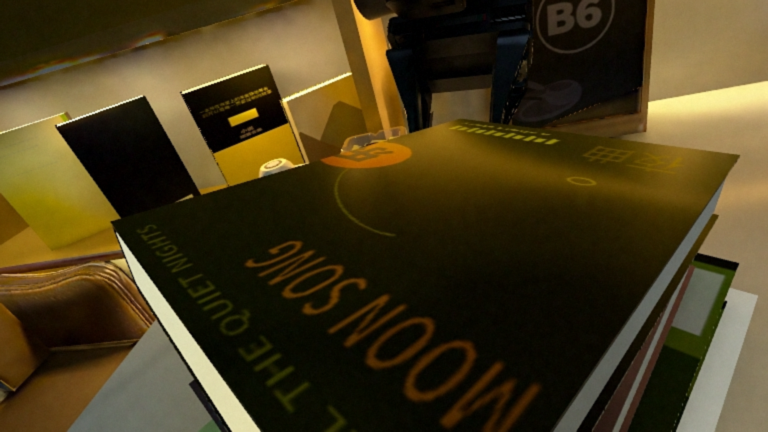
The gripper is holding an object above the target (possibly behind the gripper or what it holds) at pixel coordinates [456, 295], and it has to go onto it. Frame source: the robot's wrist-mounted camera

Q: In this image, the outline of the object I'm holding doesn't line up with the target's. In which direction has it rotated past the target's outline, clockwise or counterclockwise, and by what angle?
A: Clockwise, 2°.
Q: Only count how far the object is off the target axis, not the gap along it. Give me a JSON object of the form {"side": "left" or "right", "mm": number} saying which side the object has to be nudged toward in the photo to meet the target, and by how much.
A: {"side": "left", "mm": 2.1}
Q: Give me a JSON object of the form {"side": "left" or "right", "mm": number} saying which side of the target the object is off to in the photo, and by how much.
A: {"side": "right", "mm": 2.1}
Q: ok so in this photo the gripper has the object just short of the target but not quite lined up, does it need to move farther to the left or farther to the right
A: farther to the left
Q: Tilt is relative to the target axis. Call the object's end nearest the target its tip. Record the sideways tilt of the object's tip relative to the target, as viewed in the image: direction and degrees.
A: Left, 10°
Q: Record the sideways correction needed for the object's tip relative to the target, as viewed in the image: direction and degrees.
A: Right, 10°
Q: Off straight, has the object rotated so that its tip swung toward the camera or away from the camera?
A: Toward the camera
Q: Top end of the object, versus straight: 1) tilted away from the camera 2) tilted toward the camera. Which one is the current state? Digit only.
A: 1
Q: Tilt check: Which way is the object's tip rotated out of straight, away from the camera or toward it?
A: The tip is rotated 7° toward the camera.
